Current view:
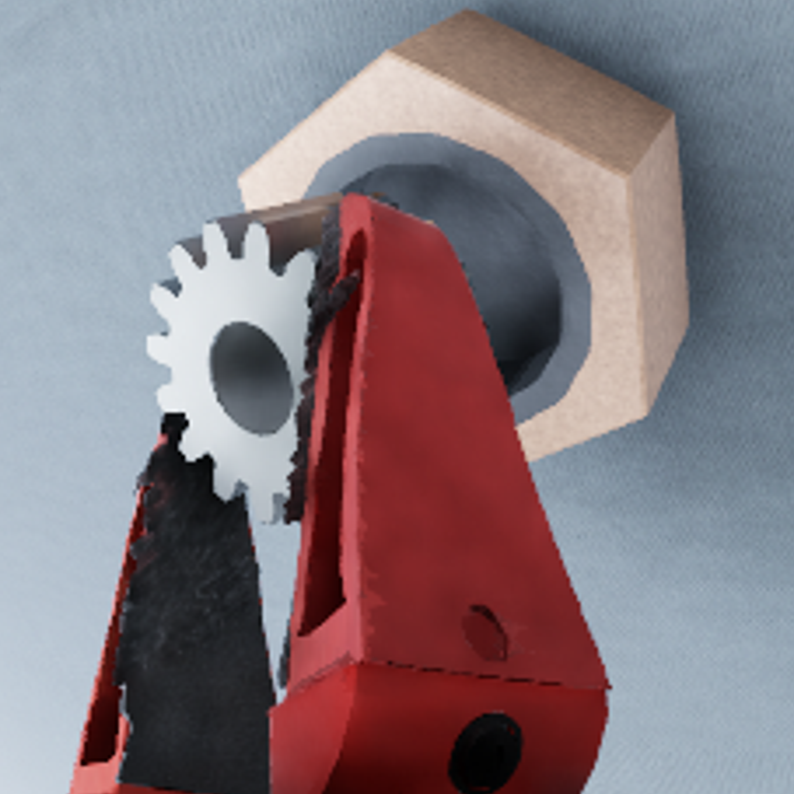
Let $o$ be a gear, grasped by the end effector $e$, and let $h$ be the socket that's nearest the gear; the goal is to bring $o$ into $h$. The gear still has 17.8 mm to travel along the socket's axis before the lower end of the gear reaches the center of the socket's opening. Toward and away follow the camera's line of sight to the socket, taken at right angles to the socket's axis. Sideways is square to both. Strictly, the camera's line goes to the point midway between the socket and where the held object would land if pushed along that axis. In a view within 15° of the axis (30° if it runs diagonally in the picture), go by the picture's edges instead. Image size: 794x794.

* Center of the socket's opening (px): (433, 291)
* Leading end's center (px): (369, 331)
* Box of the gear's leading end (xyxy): [268, 191, 491, 464]
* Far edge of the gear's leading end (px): (297, 403)
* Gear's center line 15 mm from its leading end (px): (303, 357)
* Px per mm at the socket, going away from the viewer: 4.8
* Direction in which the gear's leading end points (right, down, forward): [0.67, -0.26, 0.69]
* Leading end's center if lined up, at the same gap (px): (382, 345)
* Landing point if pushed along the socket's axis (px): (421, 278)
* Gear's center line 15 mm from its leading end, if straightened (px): (317, 383)
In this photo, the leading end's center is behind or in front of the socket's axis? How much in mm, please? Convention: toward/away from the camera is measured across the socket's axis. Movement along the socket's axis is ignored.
0 mm
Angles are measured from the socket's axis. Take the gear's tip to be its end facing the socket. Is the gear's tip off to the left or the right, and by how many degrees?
The right, 15°
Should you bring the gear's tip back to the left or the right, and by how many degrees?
The left, 15°
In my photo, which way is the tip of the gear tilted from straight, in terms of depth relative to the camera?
Away from the camera
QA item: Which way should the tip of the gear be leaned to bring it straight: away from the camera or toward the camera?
The tip should be leaned 4° toward the camera.
